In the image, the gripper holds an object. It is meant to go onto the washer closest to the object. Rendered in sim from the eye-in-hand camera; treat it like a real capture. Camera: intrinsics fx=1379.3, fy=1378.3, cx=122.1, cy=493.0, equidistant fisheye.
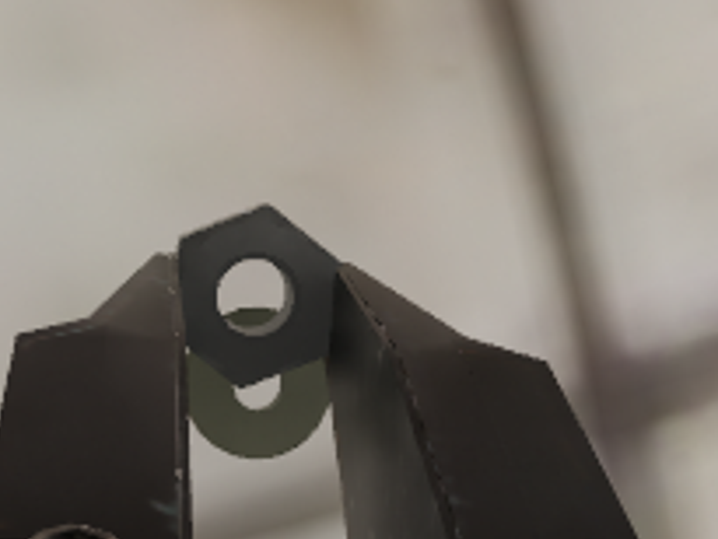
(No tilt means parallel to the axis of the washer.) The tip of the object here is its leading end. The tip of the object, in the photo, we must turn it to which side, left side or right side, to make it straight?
left

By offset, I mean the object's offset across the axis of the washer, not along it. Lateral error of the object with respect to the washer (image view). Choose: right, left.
Left

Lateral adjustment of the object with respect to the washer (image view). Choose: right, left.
Right

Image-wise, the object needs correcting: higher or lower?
Lower

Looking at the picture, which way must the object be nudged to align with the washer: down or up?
Down

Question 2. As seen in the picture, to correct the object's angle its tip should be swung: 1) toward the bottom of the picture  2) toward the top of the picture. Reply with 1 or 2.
1

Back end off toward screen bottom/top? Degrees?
Toward screen bottom, 5.4°
